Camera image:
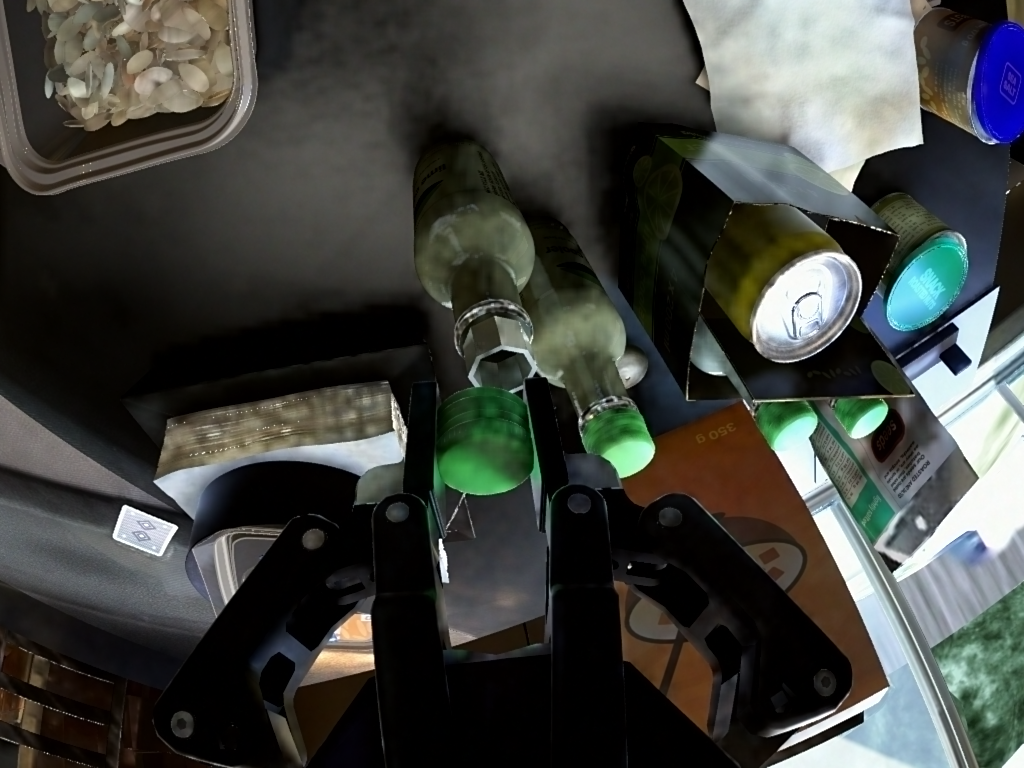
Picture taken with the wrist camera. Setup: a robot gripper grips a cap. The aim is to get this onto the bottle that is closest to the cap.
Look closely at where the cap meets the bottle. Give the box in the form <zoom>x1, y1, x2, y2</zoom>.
<zoom>360, 310, 560, 510</zoom>
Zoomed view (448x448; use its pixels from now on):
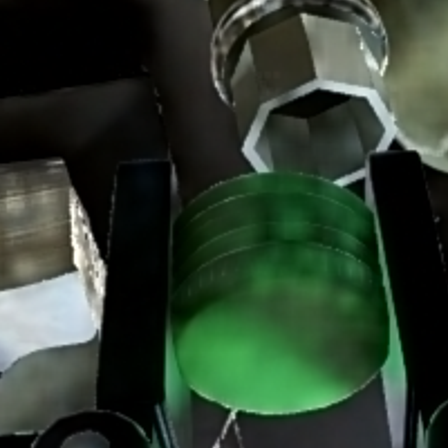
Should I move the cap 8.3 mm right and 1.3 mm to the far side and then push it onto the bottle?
Not yet. Swing the cap's tail end 5° right, pivoting on its leading end. Then make that move, and slide it straight on.
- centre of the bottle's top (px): (320,139)
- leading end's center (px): (274,241)
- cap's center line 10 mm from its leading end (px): (277,304)
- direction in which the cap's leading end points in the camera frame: [-0.08, -0.68, 0.73]
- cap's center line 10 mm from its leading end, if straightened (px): (286,305)
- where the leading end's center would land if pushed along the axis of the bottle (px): (256,145)
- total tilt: 6°
